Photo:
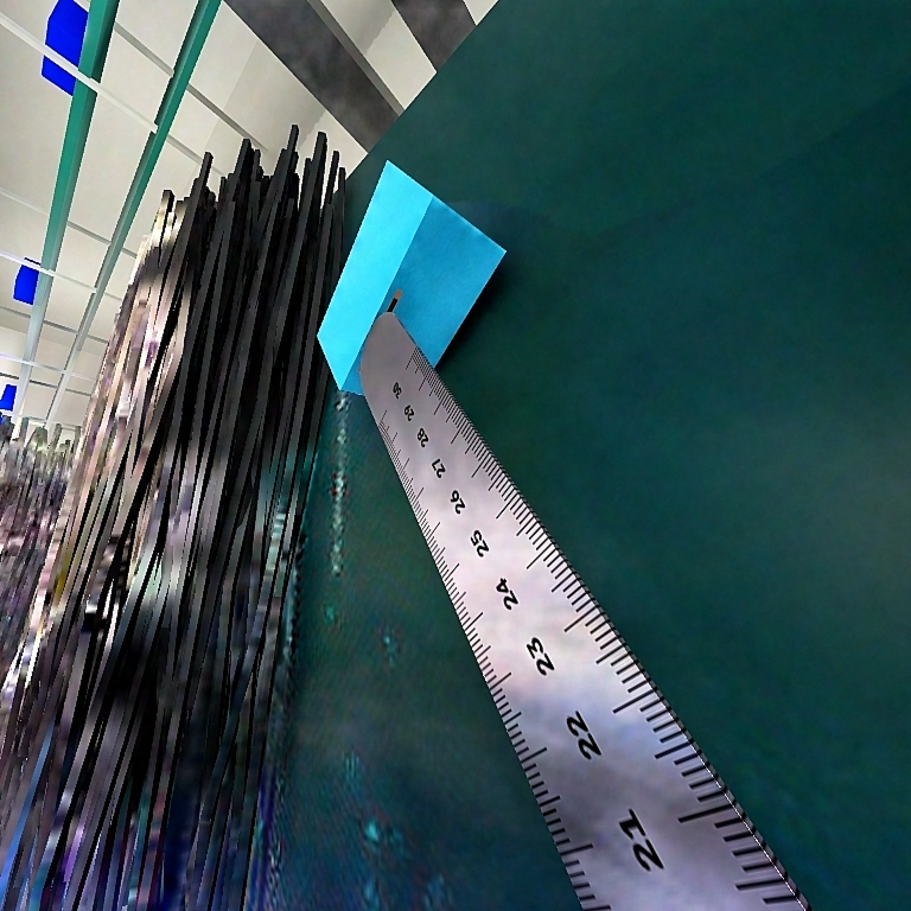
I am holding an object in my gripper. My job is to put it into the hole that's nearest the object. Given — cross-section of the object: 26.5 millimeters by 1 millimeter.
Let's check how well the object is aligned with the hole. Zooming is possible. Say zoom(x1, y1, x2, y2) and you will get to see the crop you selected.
zoom(220, 150, 610, 540)
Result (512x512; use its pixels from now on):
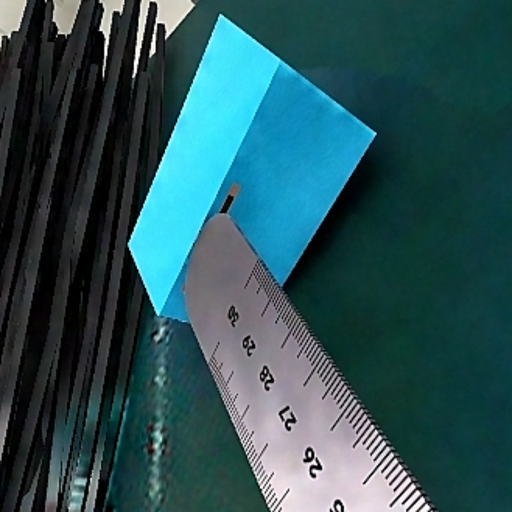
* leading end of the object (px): (195, 245)
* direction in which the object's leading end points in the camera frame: [-0.40, -0.67, 0.62]
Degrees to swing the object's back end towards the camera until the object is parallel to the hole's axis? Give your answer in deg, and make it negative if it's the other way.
-5
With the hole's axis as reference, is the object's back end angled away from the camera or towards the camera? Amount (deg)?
5° towards
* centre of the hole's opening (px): (209, 241)
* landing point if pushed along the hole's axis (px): (186, 228)
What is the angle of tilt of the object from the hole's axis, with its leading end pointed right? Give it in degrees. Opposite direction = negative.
+1
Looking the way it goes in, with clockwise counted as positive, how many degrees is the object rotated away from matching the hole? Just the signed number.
-3
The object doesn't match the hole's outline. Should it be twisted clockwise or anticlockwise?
clockwise
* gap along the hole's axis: 8 mm
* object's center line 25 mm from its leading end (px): (224, 298)
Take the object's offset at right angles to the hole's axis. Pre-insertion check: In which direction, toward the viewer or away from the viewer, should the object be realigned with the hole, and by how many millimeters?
Away from the viewer, 7 mm
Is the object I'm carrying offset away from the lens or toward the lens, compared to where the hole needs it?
It's offset toward the lens.
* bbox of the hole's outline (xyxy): [185, 194, 234, 283]
